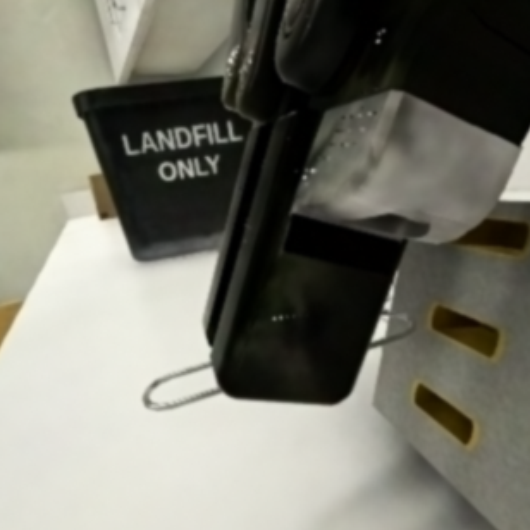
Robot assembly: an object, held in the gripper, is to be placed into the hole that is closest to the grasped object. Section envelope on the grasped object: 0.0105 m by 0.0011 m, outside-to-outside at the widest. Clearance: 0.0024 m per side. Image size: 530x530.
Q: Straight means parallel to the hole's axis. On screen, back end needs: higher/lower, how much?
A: Higher, 14°
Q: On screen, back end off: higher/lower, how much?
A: Lower, 14°
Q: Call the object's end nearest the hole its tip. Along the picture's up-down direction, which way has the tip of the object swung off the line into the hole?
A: Upward
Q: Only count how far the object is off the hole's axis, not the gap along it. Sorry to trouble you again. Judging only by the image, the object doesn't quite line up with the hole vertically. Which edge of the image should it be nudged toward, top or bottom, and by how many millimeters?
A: Bottom, 2.7 mm
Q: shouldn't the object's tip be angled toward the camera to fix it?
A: no
